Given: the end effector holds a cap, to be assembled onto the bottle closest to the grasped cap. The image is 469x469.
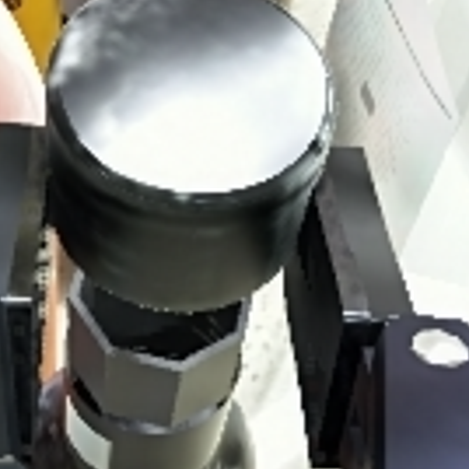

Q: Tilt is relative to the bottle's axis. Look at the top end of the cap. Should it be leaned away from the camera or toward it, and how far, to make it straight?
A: Away from the camera, 3 degrees

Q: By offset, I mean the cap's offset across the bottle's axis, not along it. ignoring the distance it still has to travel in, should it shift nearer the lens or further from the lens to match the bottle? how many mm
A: further from the lens, 1.0 mm
